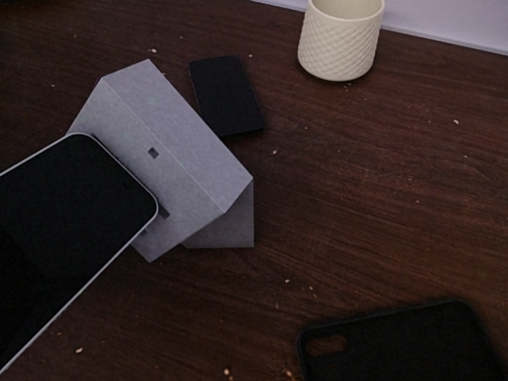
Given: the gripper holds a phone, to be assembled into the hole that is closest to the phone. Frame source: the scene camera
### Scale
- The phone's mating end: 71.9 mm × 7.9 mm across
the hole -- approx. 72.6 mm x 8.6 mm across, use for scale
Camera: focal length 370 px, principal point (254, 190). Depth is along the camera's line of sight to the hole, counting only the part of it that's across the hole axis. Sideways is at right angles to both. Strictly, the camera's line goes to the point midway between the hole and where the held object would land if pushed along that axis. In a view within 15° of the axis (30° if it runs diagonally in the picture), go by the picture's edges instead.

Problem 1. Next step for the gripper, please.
Swing the phone's back end 3° towards the camera, pivoting on its leading end. Move the phone 6 mm down in the image and 4 mm away from the camera. Then slide it straight in.

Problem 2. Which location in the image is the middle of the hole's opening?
(129, 177)

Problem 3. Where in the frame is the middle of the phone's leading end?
(123, 170)

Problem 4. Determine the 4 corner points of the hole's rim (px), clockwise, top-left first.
(92, 132), (171, 215), (164, 220), (87, 139)

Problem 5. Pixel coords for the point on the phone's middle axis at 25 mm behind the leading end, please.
(95, 191)

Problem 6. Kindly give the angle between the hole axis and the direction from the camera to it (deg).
52

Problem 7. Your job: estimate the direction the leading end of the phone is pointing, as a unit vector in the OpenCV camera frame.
[0.41, -0.55, 0.72]

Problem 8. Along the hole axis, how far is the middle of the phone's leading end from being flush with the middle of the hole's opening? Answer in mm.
3 mm

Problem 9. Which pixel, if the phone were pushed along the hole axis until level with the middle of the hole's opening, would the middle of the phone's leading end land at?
(126, 167)
